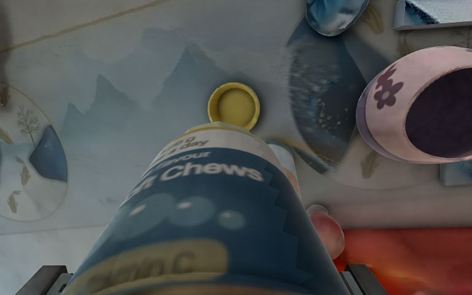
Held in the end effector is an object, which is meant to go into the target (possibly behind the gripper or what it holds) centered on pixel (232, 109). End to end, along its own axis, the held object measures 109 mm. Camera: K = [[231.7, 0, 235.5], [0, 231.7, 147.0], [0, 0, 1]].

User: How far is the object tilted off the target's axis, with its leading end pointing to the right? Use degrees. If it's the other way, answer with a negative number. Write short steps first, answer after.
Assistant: Leading end at (217, 169)
50 mm back along its center line: (215, 238)
If it were straight, that would be at (180, 222)
The difference has a component of 32.9 px to the right
At about 2.88 px/mm, that's 32.9 / 2.88 = 11.4 mm
Its rear end leans asin(11.4 / 50) = 13° that way, so its leading end points to the left
Answer: -13
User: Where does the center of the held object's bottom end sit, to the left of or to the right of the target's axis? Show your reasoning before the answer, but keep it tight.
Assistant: Leading end at (217, 169), target at (232, 109)
Gap along the axis ≈ 151.3 mm
Pushed straight in, it lands at (250, 123)
Its miss has a component of 17.6 px to the right
Scale that way ≈ 0.86 px/mm
Offset = 17.6 / 0.86 = 20.5 mm
Answer: Right
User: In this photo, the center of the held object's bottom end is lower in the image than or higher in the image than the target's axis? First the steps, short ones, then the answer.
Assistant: Leading end at (217, 169), target at (232, 109)
Gap along the axis ≈ 151.3 mm
Pushed straight in, it lands at (250, 123)
Its miss has a component of 13.2 px toward the bottom of the picture
Scale that way ≈ 0.86 px/mm
Offset = 13.2 / 0.86 = 15.3 mm
Answer: Lower
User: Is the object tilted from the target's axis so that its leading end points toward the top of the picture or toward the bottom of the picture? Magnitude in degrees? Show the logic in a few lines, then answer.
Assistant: Leading end at (217, 169)
50 mm back along its center line: (215, 238)
If it were straight, that would be at (180, 222)
The difference has a component of 14.5 px toward the bottom of the picture
At about 2.6 px/mm, that's 14.5 / 2.6 = 5.6 mm
Its rear end leans asin(5.6 / 50) = 6° that way, so its leading end points toward the top of the picture
Answer: 6° up
